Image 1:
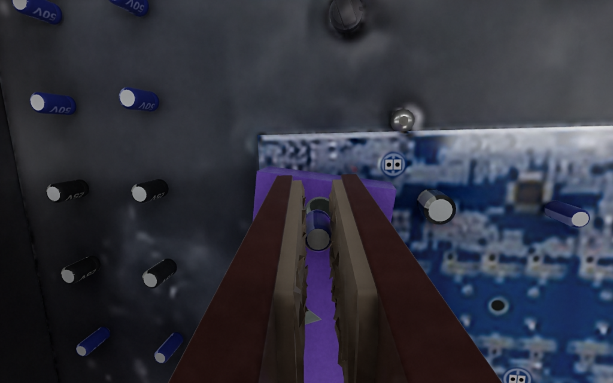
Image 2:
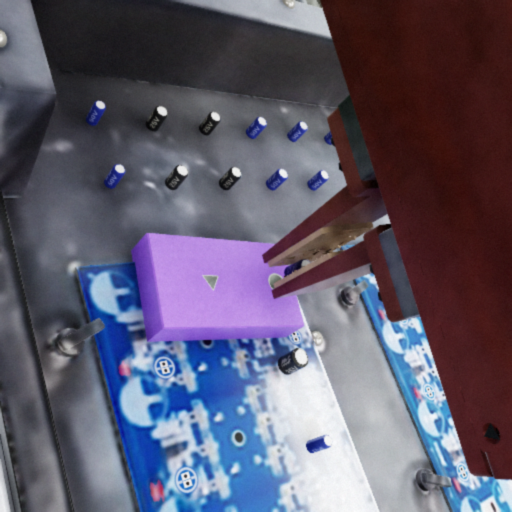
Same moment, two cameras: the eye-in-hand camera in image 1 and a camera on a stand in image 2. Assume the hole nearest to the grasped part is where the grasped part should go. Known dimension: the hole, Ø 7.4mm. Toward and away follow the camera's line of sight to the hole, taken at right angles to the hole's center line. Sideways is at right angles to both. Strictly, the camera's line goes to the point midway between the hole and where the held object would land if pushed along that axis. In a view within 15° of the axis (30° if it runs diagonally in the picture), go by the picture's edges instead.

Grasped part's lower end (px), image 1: [317, 221]
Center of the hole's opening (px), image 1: [320, 212]
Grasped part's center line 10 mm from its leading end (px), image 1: [318, 237]
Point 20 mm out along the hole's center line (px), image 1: [310, 236]
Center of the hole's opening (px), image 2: [277, 283]
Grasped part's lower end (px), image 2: [289, 274]
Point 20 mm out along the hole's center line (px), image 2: [307, 261]
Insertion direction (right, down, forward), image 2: [-0.54, 0.44, 0.71]
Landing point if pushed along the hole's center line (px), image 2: [277, 283]
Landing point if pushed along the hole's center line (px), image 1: [320, 212]

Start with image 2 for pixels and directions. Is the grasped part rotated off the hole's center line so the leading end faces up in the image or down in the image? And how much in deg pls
Up, 6°
